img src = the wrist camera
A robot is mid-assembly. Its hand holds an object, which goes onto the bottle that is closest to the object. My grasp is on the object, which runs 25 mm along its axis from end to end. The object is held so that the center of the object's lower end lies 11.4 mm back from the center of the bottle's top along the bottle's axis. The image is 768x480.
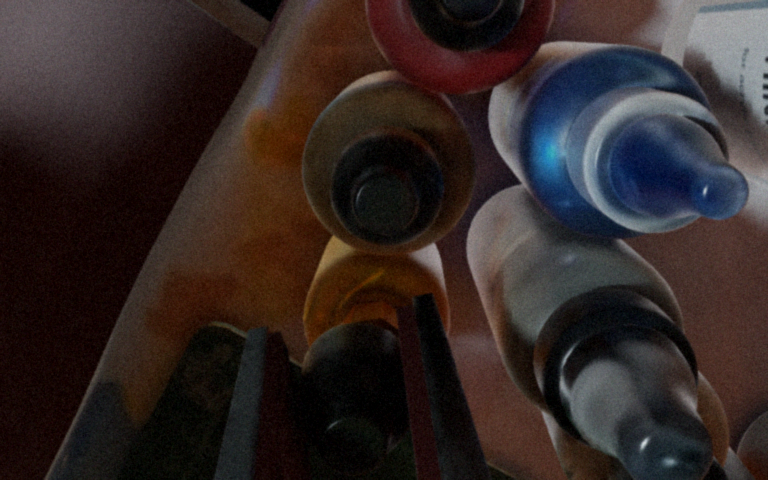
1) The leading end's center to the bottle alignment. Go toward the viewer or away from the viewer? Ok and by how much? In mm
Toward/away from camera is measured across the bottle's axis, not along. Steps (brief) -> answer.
Leading end at (357, 372), bottle at (372, 355)
Gap along the axis ≈ 11.4 mm
Pushed straight on, it lands at (360, 350)
Its miss has a component of 3.6 px toward the viewer
Scale that way ≈ 5.08 px/mm
Offset = 3.6 / 5.08 = 0.7 mm
Answer: 0.7 mm away

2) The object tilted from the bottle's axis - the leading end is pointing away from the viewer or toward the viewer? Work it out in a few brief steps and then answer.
If it were straight, the object would be seen about 21° from end-on
It's seen about 26° from end-on
Its tail end leans 26 - 21 = 5° away from the viewer, so its leading end points toward the viewer
Answer: Toward

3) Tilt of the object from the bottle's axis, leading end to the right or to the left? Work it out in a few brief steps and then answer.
Leading end at (357, 372)
20 mm back along its center line: (355, 430)
If it were straight, that would be at (350, 420)
The difference has a component of 6.1 px to the right
At about 6.53 px/mm, that's 6.1 / 6.53 = 0.9 mm
Its tail end leans asin(0.9 / 20) = 3° that way, so its leading end points to the left
Answer: Left

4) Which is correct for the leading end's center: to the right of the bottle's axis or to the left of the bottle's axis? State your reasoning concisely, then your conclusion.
Leading end at (357, 372), bottle at (372, 355)
Gap along the axis ≈ 11.4 mm
Pushed straight on, it lands at (360, 350)
Its miss has a component of 12.6 px to the left
Scale that way ≈ 5.36 px/mm
Offset = 12.6 / 5.36 = 2.4 mm
Answer: Left
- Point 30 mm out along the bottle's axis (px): (365, 422)
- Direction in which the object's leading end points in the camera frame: [-0.01, -0.31, 0.95]
